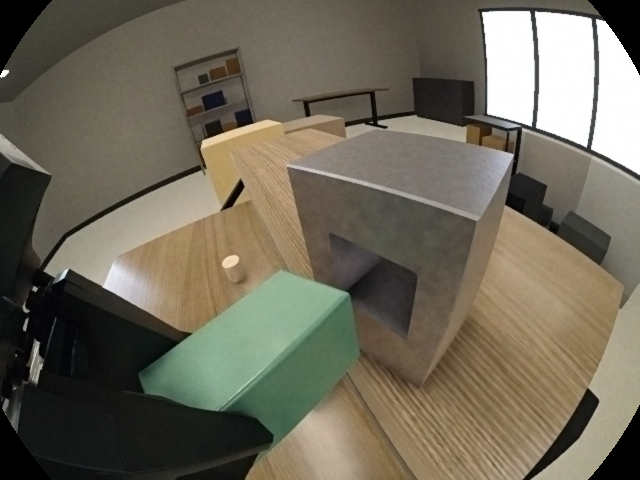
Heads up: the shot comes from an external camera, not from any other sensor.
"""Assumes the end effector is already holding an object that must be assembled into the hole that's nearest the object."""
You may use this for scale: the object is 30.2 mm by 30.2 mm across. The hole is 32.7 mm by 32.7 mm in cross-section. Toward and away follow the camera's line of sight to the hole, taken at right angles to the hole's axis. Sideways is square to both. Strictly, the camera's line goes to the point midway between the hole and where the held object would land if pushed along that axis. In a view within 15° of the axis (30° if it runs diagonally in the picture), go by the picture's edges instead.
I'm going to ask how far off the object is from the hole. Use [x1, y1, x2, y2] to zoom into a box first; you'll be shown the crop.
[120, 110, 490, 480]
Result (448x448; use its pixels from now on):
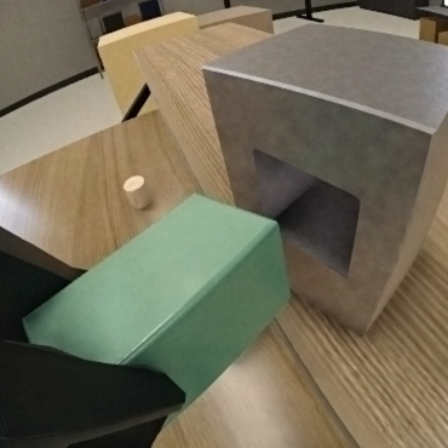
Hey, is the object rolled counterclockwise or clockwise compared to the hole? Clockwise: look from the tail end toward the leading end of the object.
counterclockwise
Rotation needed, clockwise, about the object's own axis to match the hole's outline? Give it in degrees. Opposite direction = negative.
+8
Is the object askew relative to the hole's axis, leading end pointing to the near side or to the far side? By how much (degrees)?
far side, 9 deg
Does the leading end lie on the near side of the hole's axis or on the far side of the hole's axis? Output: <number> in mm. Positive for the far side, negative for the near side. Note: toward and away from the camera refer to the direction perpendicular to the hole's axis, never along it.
+12.6
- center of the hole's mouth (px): (302, 216)
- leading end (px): (244, 244)
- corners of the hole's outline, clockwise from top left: (251, 146), (361, 198), (346, 279), (265, 226)
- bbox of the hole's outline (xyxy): [251, 146, 361, 279]
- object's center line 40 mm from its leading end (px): (136, 340)
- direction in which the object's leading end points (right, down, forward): [0.64, -0.46, 0.61]
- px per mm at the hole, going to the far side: 1.9
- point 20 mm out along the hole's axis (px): (248, 265)
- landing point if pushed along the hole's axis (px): (275, 217)
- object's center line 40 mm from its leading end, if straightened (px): (131, 331)
